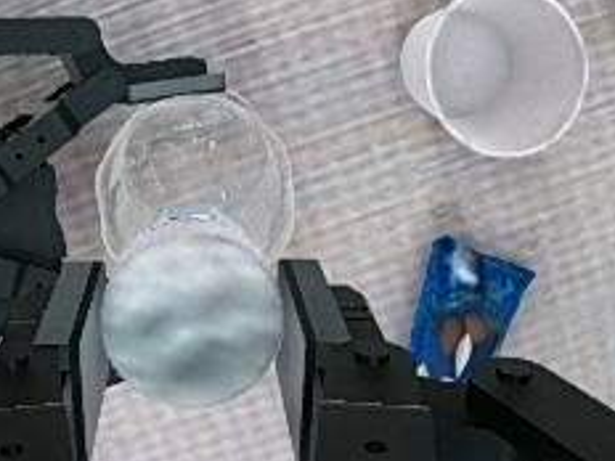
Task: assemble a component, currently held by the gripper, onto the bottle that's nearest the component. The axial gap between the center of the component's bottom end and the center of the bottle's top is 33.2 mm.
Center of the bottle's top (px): (193, 269)
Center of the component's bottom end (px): (191, 299)
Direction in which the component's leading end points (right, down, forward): [0.04, -0.25, 0.97]
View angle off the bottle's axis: 15°
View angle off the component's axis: 15°
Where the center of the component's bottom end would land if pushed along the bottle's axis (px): (193, 257)
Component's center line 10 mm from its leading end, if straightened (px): (191, 315)

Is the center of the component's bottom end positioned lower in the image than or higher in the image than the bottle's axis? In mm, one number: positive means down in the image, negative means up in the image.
-2.8

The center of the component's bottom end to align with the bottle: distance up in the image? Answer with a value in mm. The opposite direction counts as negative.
-2.8

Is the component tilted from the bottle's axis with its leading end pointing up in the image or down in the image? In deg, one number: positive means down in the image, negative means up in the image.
1
